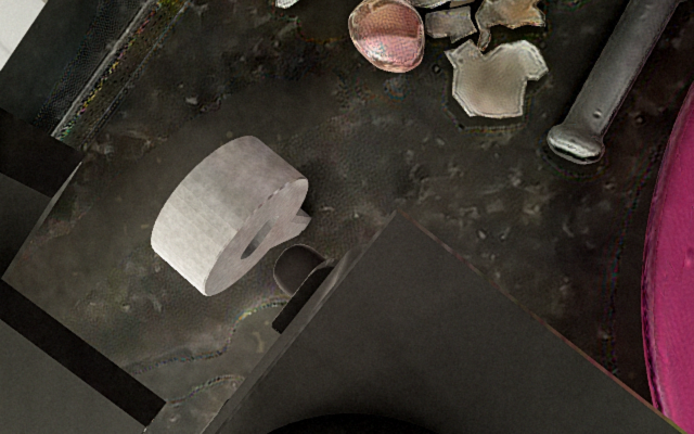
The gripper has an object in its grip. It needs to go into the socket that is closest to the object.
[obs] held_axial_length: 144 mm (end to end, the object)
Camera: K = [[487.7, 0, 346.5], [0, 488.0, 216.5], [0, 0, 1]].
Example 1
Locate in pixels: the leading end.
[281, 255]

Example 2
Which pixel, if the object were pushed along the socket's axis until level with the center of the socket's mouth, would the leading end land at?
[258, 235]

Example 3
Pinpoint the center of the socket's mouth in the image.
[259, 237]

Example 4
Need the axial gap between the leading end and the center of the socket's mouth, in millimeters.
11.8 mm

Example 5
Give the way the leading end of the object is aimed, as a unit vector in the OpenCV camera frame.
[-0.76, -0.63, 0.14]

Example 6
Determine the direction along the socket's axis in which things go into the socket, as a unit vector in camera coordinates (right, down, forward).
[-0.77, -0.63, 0.12]
